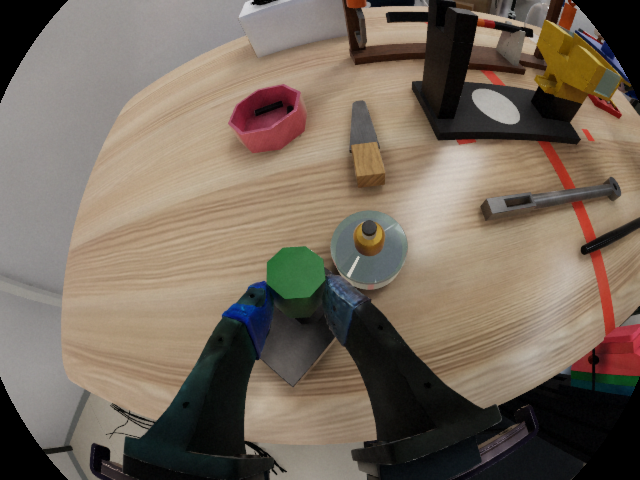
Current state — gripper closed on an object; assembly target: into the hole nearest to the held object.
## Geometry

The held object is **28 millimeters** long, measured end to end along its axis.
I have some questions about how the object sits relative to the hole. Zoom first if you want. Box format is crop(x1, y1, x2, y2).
crop(240, 230, 370, 360)
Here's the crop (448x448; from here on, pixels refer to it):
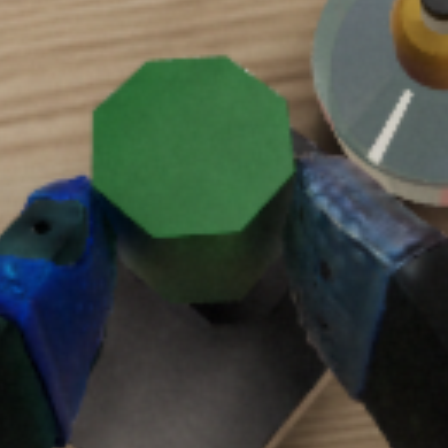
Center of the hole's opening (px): x=217, y=234
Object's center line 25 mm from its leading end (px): x=192, y=152
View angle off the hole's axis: 16°
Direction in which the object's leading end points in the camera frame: [-0.04, 0.57, 0.82]
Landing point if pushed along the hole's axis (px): x=216, y=233
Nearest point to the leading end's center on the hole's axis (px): x=201, y=227
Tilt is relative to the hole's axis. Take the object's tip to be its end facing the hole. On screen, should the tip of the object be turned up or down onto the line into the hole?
up
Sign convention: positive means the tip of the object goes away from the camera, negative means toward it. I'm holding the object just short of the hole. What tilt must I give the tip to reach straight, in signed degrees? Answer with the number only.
-7
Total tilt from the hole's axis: 20°
